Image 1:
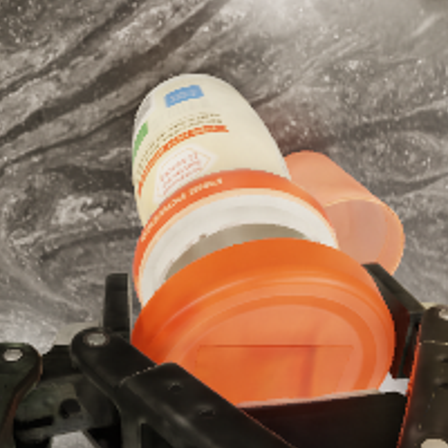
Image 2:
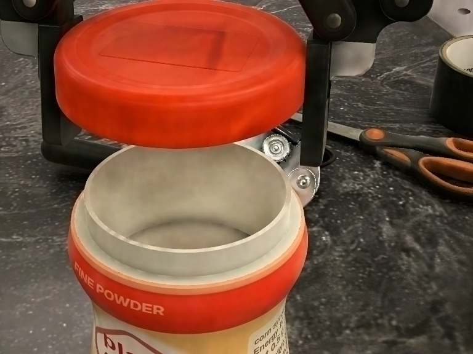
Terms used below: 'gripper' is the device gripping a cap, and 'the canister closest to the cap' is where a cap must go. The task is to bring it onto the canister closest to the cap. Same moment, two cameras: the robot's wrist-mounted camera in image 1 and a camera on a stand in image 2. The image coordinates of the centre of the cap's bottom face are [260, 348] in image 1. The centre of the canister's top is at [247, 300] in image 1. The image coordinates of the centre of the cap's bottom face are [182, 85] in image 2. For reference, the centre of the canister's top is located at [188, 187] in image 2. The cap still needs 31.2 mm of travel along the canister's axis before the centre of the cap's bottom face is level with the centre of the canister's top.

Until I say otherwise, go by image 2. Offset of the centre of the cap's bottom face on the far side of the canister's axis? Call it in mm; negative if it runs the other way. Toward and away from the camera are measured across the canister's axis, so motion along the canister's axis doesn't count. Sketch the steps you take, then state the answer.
Image 2: leading end at [182, 85], canister at [188, 187]
Image 1: leading end at [260, 348], canister at [247, 300]
Let g be the gap along the axis, d the offset away from image 2's camera, and s the offset to the right in image 2
s ≈ -1.4 mm
In image 2 it looks 30.3 mm out along the axis: 0.83 g + 0.56 d = 30.3
In image 1 it looks 14.2 mm out along the axis: 0.65 g - 0.75 d + 0.08 s = 14.2
Solving: g = 31.2 mm, d = 7.9 mm
Answer: +7.9
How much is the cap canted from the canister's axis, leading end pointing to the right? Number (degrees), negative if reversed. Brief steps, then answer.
Leading end at [182, 85]
10 mm back along its center line: [181, 54]
If it were straight, that would be at [181, 54]
The difference has a component of 0.4 px to the left
At about 3.44 px/mm, that's 0.4 / 3.44 = 0.1 mm
Its tail end leans asin(0.1 / 10) = 1° that way, so its leading end points to the right
Answer: +1
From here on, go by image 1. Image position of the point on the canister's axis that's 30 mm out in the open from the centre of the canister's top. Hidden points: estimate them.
[266, 362]
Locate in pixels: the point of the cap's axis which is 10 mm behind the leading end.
[266, 373]
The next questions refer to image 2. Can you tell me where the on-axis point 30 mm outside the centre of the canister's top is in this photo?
[187, 101]
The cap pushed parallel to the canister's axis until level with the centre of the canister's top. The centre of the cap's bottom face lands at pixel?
[183, 173]
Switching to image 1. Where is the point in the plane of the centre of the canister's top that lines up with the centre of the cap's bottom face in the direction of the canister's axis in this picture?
[240, 283]
